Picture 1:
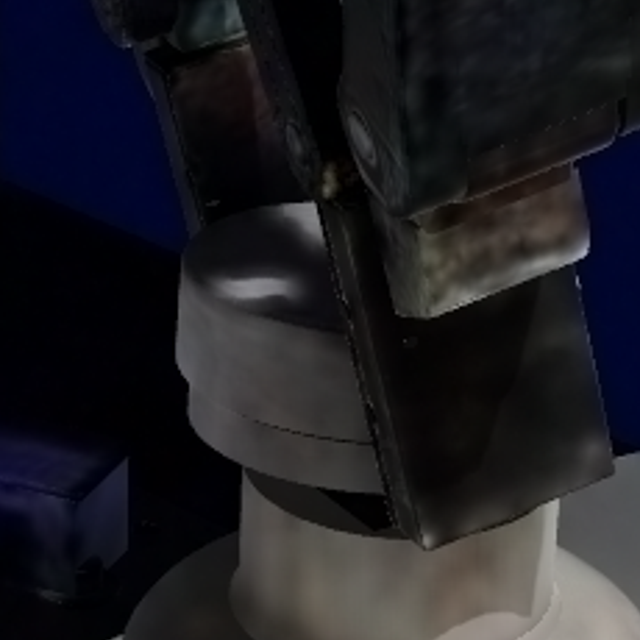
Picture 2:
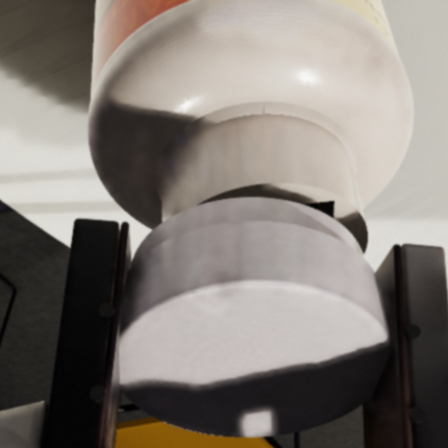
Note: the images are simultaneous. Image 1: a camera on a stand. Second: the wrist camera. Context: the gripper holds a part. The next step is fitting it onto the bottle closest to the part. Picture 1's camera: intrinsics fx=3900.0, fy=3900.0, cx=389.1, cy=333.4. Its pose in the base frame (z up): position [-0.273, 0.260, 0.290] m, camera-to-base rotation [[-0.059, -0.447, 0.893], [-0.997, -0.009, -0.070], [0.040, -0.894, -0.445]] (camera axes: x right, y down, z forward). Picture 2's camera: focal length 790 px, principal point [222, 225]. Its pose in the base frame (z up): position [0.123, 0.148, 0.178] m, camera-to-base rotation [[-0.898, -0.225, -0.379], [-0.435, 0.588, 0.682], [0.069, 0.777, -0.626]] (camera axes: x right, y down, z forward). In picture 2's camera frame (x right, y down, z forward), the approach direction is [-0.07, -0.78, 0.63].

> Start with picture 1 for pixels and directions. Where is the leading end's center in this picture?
[369, 419]
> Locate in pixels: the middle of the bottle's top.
[402, 461]
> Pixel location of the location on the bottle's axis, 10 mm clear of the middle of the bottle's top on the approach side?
[406, 372]
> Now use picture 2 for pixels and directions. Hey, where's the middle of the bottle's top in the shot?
[266, 251]
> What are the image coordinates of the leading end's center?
[247, 280]
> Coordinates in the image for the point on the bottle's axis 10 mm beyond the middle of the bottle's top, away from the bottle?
[272, 305]
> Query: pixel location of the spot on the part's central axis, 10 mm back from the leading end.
[250, 333]
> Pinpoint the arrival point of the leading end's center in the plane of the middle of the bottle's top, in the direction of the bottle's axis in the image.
[245, 260]
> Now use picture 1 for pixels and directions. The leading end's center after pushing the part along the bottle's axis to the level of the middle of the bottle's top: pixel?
[367, 451]
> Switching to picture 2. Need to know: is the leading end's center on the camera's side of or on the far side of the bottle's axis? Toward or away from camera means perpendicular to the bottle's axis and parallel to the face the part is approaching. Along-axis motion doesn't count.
far side
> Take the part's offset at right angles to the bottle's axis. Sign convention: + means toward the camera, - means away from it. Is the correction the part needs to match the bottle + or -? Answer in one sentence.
The correction is +.
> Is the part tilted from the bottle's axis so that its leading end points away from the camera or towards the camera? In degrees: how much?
4° away
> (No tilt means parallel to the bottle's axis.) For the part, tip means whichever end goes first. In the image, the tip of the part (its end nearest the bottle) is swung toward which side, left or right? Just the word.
right
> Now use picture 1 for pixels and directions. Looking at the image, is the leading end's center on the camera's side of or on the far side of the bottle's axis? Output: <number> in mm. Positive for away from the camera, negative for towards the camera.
1.6
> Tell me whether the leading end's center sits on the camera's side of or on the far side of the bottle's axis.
far side
